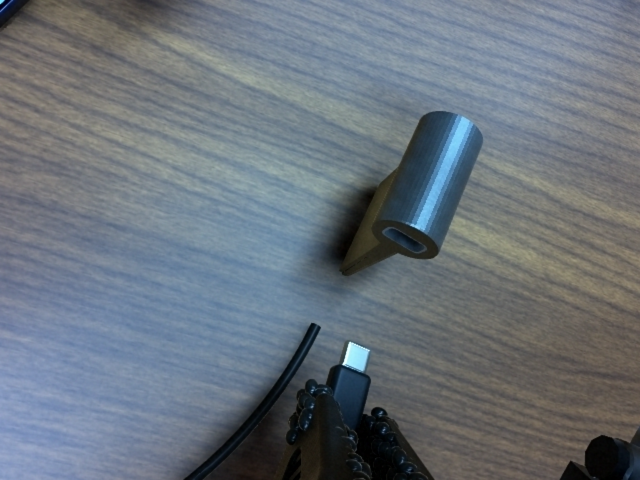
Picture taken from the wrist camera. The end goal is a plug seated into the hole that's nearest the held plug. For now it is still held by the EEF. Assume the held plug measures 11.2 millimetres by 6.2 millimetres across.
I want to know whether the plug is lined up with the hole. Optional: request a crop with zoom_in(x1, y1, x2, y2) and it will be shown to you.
zoom_in(250, 160, 550, 460)
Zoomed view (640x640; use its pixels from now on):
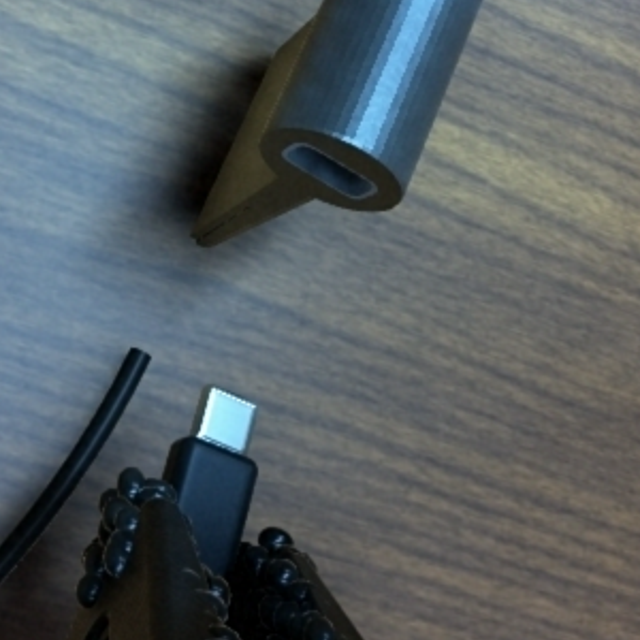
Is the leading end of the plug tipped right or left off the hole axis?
left
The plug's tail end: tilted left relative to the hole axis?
no
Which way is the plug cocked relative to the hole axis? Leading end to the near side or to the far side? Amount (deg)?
2° to the far side
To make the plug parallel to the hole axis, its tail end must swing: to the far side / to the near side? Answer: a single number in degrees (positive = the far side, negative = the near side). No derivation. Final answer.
2
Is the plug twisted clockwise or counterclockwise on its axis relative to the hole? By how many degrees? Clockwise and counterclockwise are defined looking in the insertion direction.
2° clockwise
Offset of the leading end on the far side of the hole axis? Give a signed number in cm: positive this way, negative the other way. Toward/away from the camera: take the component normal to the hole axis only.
0.18
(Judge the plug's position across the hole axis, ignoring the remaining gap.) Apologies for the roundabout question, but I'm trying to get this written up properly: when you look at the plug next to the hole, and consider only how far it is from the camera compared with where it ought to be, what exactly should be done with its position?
Move it closer to the camera
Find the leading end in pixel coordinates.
(232, 393)
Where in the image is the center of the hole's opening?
(329, 171)
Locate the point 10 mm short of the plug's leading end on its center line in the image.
(212, 467)
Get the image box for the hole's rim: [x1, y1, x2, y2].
[282, 142, 377, 198]
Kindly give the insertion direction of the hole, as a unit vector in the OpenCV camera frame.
[0.41, -0.83, 0.37]
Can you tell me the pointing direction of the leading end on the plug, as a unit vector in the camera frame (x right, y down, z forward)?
[0.28, -0.86, 0.42]
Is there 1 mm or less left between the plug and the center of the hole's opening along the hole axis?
no
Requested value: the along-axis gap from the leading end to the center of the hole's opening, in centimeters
3.37
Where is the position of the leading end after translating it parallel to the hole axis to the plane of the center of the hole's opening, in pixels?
(326, 176)
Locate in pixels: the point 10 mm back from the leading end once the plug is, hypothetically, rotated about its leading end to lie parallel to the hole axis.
(202, 463)
